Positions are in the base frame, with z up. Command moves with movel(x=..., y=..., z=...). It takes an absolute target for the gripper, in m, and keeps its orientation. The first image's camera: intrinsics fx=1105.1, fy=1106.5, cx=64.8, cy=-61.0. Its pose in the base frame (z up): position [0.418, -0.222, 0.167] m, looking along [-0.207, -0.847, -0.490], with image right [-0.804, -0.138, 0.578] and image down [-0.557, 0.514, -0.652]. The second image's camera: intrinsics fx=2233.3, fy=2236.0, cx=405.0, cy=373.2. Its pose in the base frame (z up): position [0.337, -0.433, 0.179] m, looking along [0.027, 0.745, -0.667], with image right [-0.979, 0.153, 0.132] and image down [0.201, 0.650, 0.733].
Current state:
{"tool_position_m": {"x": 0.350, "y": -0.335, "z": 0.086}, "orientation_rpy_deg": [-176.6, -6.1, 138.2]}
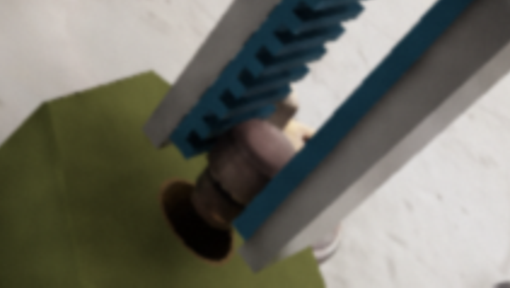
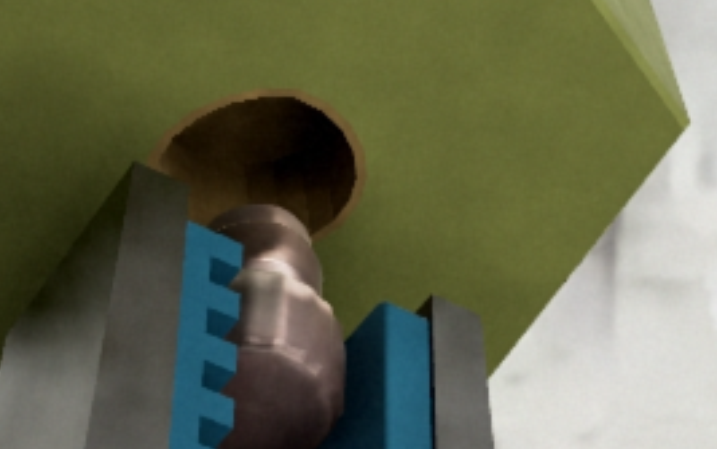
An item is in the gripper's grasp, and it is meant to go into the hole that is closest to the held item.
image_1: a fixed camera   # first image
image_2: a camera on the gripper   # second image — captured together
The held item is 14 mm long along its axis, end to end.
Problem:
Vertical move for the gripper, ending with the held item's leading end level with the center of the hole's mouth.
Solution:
movel(x=0.350, y=-0.335, z=0.082)
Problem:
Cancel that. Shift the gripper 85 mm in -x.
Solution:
movel(x=0.265, y=-0.335, z=0.086)
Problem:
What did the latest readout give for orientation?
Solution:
[-176.6, -6.1, 138.2]
